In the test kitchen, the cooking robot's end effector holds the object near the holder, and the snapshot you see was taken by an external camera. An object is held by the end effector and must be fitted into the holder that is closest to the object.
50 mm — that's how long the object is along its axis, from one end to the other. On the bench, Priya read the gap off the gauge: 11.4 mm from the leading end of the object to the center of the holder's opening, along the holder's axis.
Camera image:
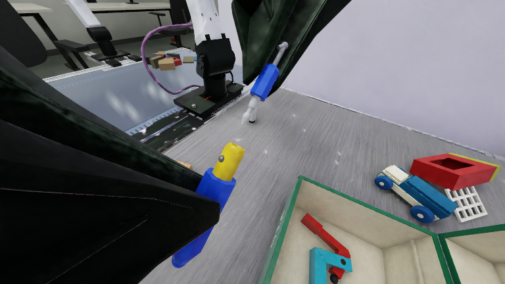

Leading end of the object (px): (242, 125)
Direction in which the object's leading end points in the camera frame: [-0.47, 0.88, 0.02]
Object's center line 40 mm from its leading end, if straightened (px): (276, 58)
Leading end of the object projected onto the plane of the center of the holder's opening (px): (232, 143)
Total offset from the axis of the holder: 3.1 mm
